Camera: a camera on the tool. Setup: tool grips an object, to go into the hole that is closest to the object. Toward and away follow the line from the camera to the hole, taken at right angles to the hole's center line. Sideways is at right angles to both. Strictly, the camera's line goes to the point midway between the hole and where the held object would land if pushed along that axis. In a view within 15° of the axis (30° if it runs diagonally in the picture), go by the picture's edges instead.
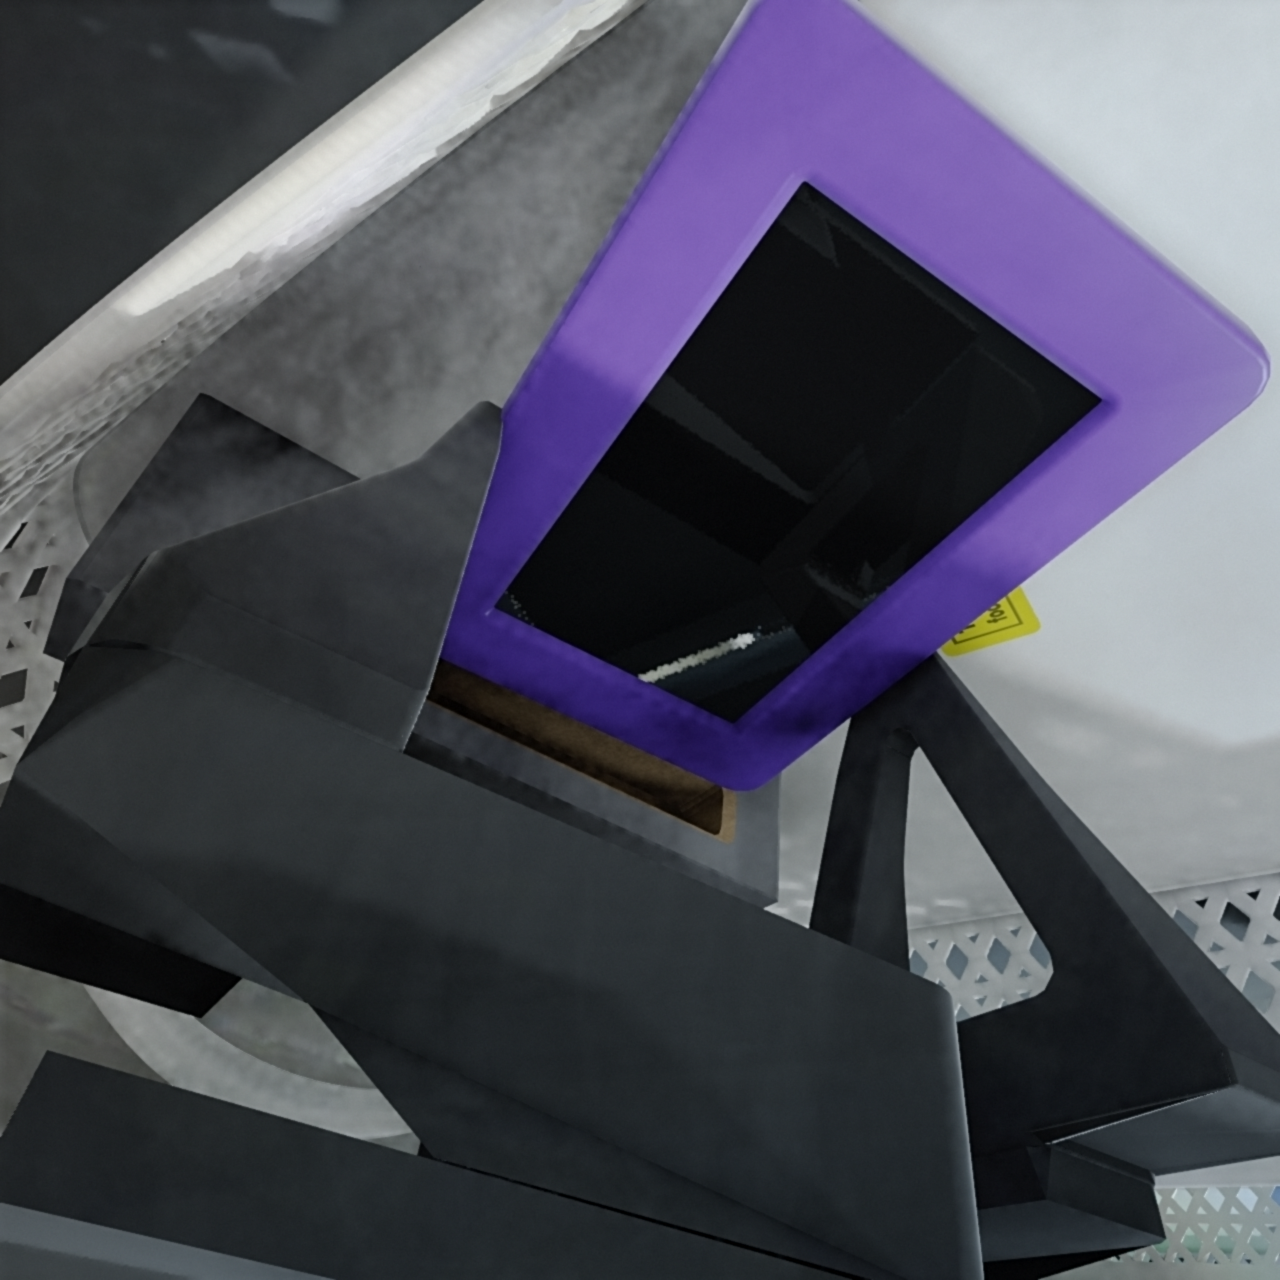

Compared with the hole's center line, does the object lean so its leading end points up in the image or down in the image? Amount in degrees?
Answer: Down, 5°
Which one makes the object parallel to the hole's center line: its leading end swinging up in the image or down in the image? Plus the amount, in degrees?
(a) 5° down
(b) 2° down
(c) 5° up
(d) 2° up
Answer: c
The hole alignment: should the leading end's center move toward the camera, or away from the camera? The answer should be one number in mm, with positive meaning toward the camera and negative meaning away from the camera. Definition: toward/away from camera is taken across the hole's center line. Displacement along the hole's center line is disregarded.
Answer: 0.5
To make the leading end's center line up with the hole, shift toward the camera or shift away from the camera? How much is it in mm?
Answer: Toward, 0.5 mm
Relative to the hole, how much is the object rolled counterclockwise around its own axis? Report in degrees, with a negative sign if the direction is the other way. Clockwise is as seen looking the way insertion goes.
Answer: -1
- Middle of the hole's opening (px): (551, 728)
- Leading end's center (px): (576, 707)
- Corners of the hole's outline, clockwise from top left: (360, 603), (724, 785), (720, 838), (337, 656)
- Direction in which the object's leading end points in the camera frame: [-0.53, 0.57, 0.63]
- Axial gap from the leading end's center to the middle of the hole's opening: 8.1 mm
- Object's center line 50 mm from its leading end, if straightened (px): (762, 549)
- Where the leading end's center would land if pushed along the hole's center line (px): (553, 726)
